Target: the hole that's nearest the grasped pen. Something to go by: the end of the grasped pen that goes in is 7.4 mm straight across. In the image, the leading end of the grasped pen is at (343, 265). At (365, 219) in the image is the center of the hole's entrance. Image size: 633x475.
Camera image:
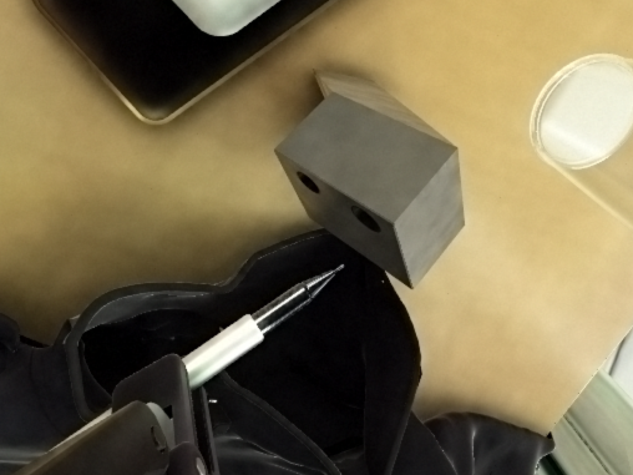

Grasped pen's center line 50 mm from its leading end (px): (214, 356)
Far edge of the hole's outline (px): (362, 222)
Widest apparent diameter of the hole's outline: 34 px
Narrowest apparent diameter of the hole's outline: 10 px
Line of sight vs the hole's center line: 72.8 degrees
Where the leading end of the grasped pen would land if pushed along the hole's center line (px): (372, 231)
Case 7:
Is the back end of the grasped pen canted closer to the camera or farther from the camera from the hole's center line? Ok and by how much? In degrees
Closer, 0.6 degrees
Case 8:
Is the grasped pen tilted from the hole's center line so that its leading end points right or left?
Right
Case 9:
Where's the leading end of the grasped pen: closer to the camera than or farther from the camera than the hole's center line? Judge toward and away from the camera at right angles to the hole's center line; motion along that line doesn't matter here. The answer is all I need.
Farther
